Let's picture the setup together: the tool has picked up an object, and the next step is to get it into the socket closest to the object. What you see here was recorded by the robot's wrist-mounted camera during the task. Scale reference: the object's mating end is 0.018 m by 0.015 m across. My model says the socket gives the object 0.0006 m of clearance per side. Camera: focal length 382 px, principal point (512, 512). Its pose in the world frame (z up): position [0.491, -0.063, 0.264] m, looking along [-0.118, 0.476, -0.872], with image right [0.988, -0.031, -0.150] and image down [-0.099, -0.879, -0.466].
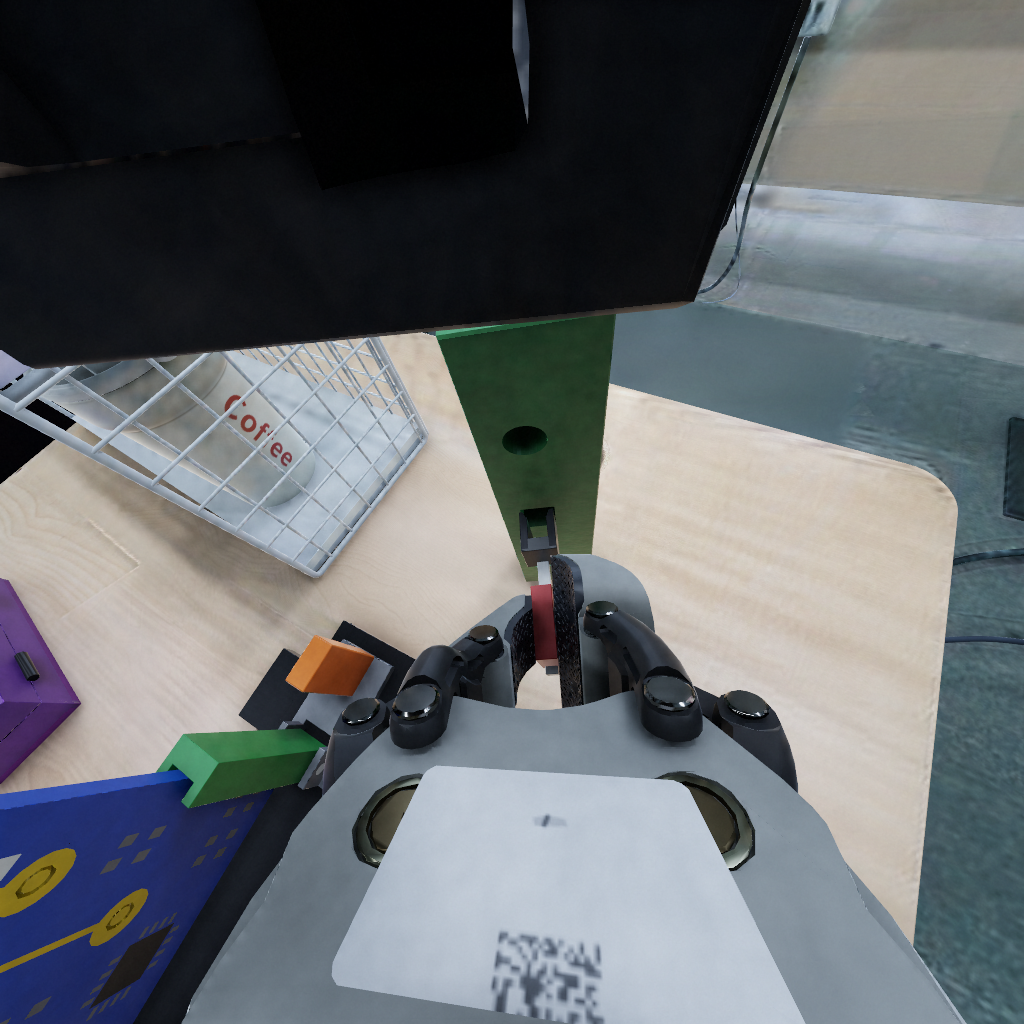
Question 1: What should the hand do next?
Twist the object 3° clockwise, as seen from its tail end. Shift the object 10.8 mm away from the camera. Then slide it straight in.
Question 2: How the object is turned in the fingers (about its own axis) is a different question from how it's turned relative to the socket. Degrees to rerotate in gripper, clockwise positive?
+5°
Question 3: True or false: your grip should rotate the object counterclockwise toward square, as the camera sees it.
False
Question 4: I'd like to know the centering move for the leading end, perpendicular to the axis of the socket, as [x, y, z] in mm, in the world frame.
[-0.3, 0.0, -10.8]
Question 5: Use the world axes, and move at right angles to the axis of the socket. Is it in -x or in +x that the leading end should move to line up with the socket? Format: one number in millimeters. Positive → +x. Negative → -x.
-0.3
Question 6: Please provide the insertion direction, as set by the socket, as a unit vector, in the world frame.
[0.00, 1.00, 0.00]
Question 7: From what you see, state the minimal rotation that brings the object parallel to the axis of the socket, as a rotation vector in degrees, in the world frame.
[1, 0, 0]
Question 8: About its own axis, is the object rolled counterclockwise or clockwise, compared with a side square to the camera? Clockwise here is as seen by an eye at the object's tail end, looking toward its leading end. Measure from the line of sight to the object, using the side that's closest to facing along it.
counterclockwise
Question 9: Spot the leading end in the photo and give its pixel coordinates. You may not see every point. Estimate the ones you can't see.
(538, 519)
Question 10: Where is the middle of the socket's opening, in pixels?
(538, 517)
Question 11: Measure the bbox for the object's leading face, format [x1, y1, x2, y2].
[518, 507, 556, 530]
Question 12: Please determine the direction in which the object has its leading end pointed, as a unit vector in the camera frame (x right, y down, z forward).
[-0.04, -0.87, 0.49]
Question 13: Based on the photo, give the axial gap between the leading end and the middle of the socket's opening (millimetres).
6.7 mm
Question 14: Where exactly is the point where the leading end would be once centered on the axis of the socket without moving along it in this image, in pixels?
(539, 529)
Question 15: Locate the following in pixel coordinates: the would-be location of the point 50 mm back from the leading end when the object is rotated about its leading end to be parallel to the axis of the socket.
(546, 632)
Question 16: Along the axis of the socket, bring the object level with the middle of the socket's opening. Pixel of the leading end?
(537, 506)
